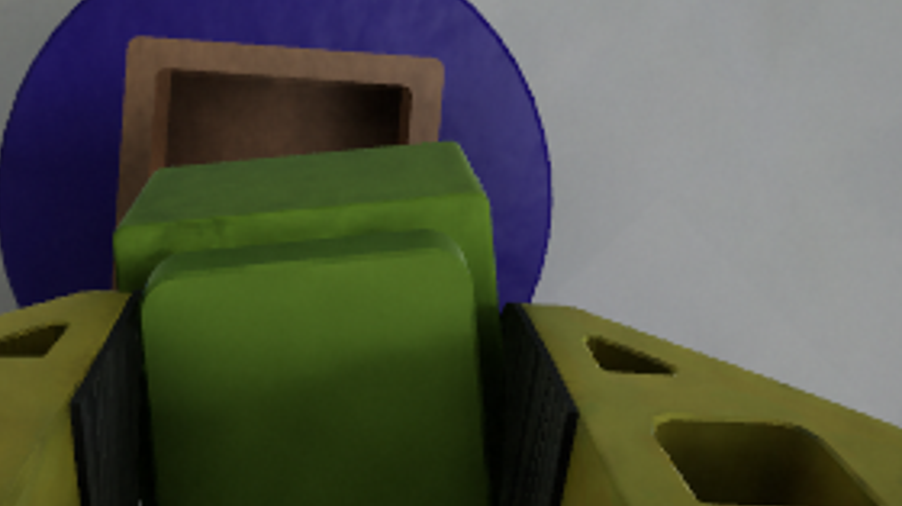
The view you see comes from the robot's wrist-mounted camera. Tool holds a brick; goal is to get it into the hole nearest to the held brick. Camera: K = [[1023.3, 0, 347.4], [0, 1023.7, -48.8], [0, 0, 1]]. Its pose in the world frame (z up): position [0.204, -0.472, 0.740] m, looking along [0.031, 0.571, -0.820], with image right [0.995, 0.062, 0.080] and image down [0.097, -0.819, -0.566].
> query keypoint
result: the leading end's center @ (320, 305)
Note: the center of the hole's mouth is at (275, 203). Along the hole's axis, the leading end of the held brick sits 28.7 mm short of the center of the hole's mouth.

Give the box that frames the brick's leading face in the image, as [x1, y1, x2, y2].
[150, 138, 487, 470]

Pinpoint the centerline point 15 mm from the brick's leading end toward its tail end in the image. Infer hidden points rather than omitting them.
(318, 373)

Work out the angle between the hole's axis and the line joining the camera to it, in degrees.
17°

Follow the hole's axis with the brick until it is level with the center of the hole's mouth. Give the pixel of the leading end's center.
(320, 217)

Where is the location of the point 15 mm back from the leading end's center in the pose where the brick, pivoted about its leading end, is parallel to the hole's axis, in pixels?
(320, 374)

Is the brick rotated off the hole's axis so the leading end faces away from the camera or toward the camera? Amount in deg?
0°

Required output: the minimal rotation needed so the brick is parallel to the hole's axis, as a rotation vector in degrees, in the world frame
[0, 0, 0]

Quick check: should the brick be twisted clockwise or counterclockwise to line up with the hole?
clockwise

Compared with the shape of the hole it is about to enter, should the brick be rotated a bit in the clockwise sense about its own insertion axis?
Yes

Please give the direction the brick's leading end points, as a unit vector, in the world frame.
[0.01, 0.61, -0.79]

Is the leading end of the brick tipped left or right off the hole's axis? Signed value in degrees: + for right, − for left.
1

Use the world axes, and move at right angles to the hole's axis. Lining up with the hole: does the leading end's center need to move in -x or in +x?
-x

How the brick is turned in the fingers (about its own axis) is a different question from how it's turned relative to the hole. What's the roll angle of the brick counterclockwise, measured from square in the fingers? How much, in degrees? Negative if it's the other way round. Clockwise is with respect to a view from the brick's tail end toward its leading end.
8

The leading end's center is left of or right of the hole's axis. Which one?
Right

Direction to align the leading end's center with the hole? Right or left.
Left

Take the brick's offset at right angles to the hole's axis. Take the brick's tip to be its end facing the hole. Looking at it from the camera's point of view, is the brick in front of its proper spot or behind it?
behind

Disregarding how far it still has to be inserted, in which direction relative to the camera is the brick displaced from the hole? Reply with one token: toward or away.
away

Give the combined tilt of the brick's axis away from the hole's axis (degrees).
1°
